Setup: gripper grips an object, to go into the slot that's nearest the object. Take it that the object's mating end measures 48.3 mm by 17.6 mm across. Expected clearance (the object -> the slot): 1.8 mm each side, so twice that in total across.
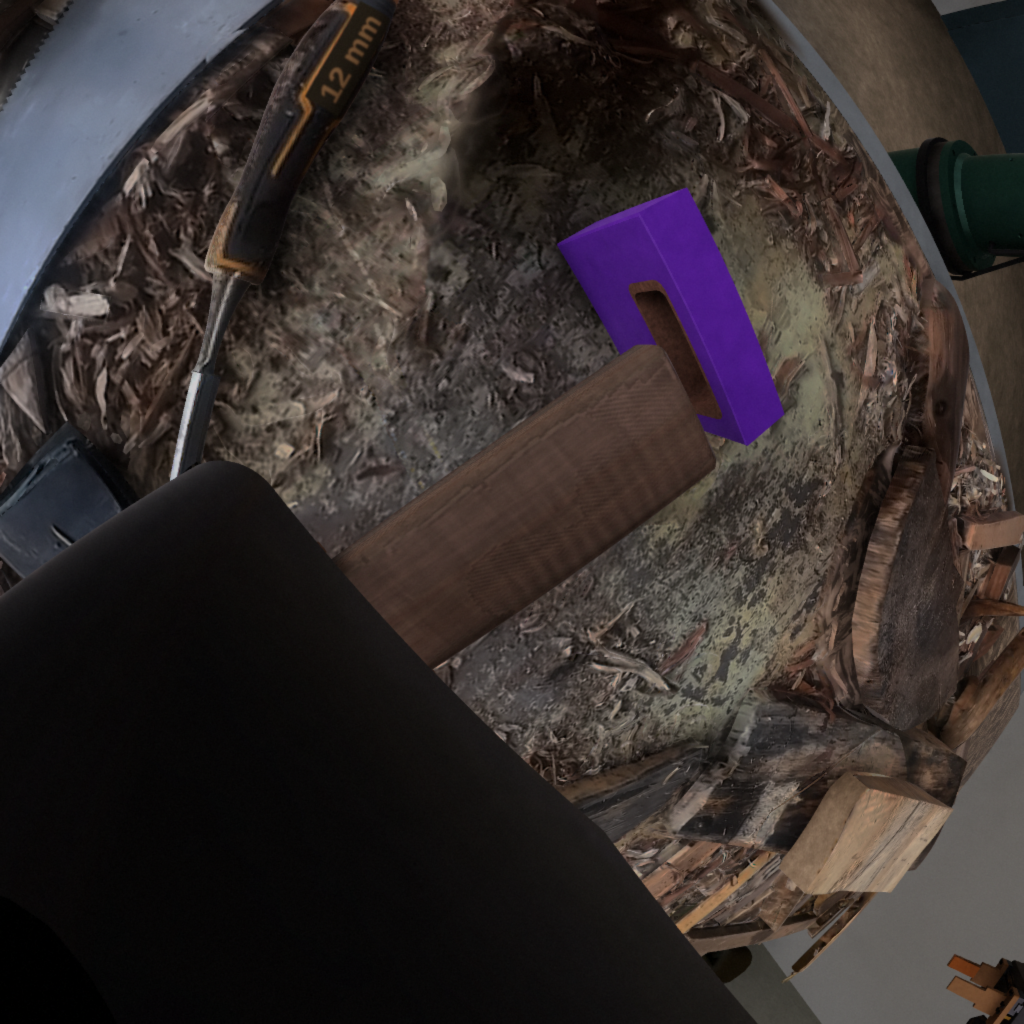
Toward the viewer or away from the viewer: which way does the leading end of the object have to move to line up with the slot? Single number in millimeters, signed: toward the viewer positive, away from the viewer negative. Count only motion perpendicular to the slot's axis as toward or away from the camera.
-18

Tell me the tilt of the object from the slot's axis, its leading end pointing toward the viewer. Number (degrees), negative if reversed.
1.0

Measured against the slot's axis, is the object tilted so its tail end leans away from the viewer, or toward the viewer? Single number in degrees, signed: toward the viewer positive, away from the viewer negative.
-1.0

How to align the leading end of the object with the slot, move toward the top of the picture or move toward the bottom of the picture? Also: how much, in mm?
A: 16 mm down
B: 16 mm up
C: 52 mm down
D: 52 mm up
B

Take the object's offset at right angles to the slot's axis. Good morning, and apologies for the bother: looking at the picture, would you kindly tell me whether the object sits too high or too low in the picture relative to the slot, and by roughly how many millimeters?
Too low, by 16 mm

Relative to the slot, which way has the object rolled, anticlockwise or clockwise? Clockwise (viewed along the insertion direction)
Anticlockwise

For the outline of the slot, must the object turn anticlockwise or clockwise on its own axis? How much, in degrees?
Clockwise, 2.2°

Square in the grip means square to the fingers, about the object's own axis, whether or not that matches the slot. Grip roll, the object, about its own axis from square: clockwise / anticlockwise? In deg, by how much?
Anticlockwise, 0.4°
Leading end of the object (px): [682, 404]
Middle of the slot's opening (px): [676, 351]
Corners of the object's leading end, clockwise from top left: [639, 342], [665, 343], [721, 466], [695, 455]
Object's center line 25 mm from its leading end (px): [623, 445]
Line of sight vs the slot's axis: 62.3°
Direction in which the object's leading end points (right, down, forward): [0.82, -0.58, 0.02]
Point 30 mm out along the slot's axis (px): [617, 394]
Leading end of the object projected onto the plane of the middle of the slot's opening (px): [722, 373]
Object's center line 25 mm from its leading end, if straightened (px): [625, 446]
